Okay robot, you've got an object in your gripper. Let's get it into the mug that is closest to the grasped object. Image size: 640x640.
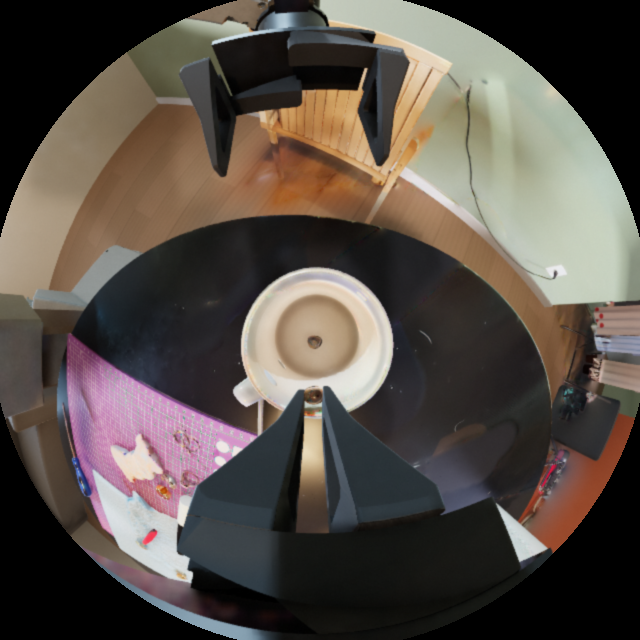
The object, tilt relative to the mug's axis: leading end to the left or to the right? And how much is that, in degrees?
Hard to tell from this view: somewhere between 15° left and 37° right. A closer look or another angle would help.
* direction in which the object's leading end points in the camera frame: [-0.05, -0.40, 0.91]
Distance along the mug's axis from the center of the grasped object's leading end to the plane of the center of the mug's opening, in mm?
Unclear from nearly end-on: about 0 to 6 mm. A side view would help.
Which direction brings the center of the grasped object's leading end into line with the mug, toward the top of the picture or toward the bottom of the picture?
up
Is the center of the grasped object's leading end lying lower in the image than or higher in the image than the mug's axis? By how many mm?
23 mm lower
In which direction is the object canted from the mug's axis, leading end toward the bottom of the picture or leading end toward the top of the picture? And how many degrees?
Can't tell exactly from this view: somewhere between 34° up and 18° down. I'd look again from closer, or from another side.
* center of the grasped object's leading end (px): (314, 394)
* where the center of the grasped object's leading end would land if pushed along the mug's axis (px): (314, 392)
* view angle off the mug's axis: 7°
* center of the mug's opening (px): (315, 347)
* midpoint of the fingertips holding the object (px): (313, 397)
